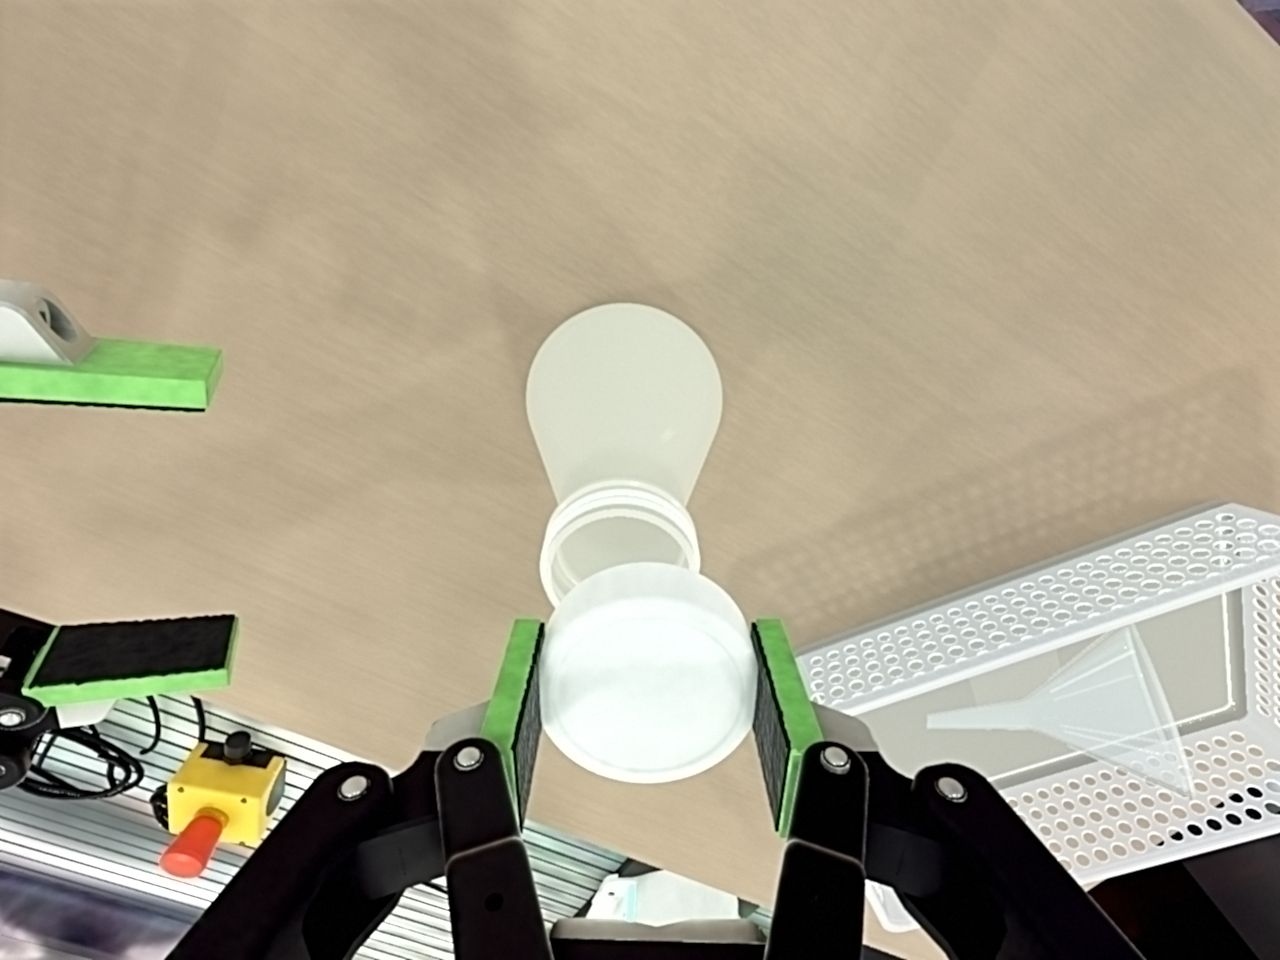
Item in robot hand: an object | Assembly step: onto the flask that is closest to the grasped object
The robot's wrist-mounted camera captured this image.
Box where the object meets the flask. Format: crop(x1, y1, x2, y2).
crop(480, 420, 820, 760)
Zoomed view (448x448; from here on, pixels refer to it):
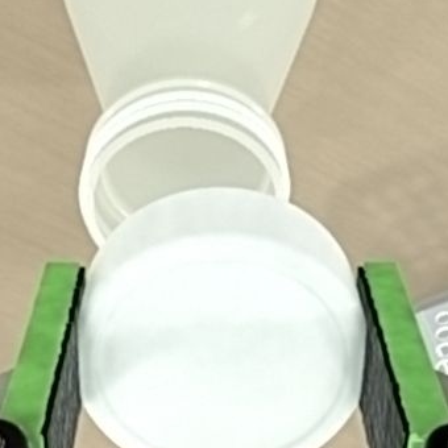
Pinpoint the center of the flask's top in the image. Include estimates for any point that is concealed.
(186, 207)
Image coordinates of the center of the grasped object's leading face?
(219, 304)
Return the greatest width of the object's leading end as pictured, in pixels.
270
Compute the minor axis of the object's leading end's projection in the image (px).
225
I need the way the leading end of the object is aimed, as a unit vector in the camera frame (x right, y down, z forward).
[-0.01, -0.36, 0.93]
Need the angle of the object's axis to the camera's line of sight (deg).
36
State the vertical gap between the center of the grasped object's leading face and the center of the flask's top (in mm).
23
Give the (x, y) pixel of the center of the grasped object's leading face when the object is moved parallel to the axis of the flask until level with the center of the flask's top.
(217, 233)
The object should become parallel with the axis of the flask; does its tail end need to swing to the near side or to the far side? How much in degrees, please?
5° to the far side
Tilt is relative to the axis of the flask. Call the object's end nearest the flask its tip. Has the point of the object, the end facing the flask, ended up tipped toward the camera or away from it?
Away from it
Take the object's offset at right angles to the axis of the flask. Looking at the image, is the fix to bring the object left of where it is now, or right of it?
The fix is to bring it left.
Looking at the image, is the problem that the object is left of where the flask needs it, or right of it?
It's right of it.
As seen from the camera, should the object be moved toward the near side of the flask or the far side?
near
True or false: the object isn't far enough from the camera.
False
